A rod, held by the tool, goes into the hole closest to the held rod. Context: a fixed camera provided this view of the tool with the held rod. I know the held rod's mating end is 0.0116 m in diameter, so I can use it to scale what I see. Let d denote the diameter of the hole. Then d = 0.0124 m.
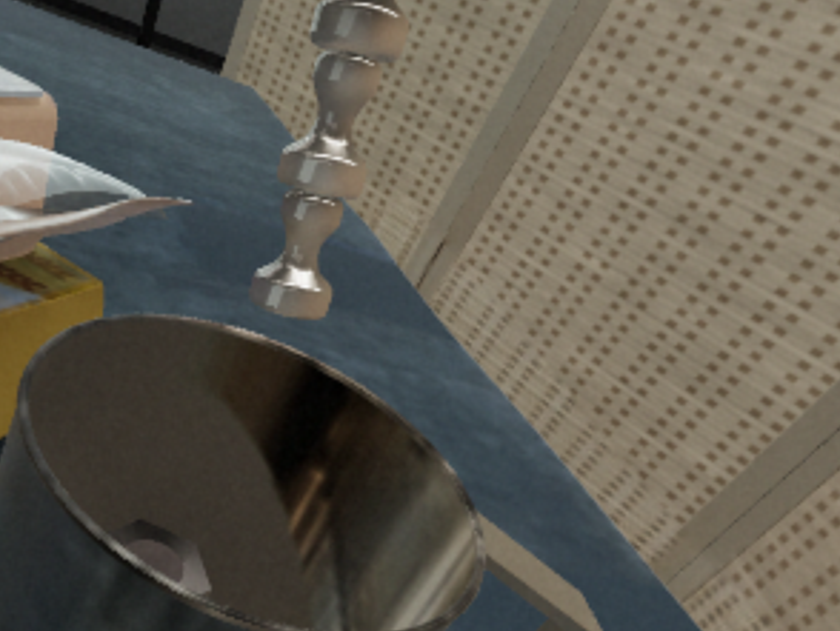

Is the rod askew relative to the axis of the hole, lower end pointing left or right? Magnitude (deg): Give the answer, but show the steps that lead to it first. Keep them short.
Lower end at [286, 309]
30 mm back along its center line: [347, 71]
If it were straight, that would be at [388, 85]
The difference has a component of 43.5 px left
At about 8.19 px/mm, that's 43.5 / 8.19 = 5.3 mm
Its upper end leans asin(5.3 / 30) = 10° that way, so its lower end points right
So: right, 10 degrees
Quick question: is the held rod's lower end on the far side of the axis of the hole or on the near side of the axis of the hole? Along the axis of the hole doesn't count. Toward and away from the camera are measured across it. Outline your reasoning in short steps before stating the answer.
Lower end at [286, 309], hole at [153, 563]
Gap along the axis ≈ 55.2 mm
Pushed straight in, it lands at [169, 564]
Its miss has a component of 5.5 px to the far side
Scale that way ≈ 3.59 px/mm
Offset = 5.5 / 3.59 = 1.5 mm
So: far side
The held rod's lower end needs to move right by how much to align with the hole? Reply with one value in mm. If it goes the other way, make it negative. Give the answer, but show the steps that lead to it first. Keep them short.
Lower end at [286, 309], hole at [153, 563]
Gap along the axis ≈ 55.2 mm
Pushed straight in, it lands at [169, 564]
Its miss has a component of 16.0 px right
Scale that way ≈ 5.24 px/mm
Offset = 16.0 / 5.24 = 3.1 mm
So: -3.1
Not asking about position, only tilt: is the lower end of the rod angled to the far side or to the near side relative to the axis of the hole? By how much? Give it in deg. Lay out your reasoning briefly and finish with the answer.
If it were straight, the rod would be seen about 69° from end-on
It's seen about 79° from end-on
Its upper end leans 79 - 69 = 10° to the far side, so its lower end points to the near side
So: near side, 10 degrees
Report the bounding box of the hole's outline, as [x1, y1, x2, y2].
[121, 539, 183, 588]
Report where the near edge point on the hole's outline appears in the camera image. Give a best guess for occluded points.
[143, 584]
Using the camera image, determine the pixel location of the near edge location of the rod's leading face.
[282, 316]
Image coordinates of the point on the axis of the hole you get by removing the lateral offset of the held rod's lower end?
[265, 304]
